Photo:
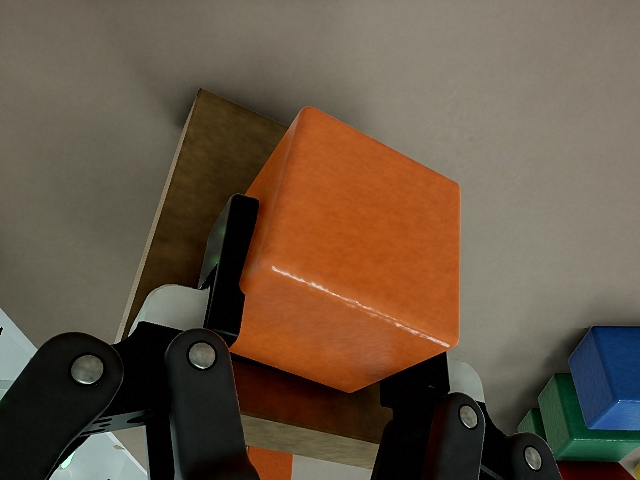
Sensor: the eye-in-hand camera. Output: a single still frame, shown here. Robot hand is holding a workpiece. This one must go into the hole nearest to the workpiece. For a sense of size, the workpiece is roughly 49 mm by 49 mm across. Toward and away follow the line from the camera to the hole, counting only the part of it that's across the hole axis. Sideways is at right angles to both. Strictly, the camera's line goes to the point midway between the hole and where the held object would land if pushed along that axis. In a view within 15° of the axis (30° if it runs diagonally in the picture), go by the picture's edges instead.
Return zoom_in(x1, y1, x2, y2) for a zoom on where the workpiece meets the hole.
zoom_in(130, 100, 480, 450)
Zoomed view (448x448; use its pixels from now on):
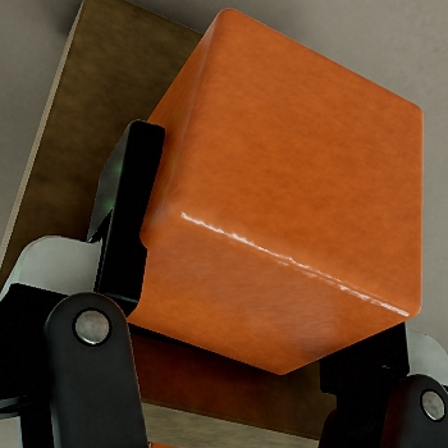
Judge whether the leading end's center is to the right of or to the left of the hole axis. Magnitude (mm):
left, 0.6 mm
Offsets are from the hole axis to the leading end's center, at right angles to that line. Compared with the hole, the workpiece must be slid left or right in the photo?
Right
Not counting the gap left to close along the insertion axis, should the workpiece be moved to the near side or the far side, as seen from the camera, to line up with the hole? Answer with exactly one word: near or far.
far
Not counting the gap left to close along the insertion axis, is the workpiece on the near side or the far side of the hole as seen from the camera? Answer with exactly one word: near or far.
near
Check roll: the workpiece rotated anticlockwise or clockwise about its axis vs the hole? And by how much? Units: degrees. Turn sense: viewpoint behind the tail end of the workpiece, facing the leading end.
clockwise, 5°
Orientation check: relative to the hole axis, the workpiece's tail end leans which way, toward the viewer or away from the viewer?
toward
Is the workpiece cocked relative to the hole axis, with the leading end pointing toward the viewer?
no
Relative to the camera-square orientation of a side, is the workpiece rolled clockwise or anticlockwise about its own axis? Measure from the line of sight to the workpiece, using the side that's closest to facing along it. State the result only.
anticlockwise
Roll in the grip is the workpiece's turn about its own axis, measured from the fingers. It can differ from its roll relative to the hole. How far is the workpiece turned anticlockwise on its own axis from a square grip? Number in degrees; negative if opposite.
-6
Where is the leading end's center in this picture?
(208, 248)
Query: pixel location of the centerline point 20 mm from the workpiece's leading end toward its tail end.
(247, 214)
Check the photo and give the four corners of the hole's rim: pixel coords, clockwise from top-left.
(126, 139), (296, 200), (297, 375), (88, 322)
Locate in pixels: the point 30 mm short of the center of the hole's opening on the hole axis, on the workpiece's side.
(269, 188)
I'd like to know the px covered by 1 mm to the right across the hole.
4.1
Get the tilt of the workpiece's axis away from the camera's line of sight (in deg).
34°
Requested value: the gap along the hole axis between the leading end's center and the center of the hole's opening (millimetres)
4.2 mm
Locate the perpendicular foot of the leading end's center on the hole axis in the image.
(215, 244)
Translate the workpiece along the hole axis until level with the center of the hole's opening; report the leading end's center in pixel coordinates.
(200, 256)
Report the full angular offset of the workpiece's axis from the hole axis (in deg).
6°
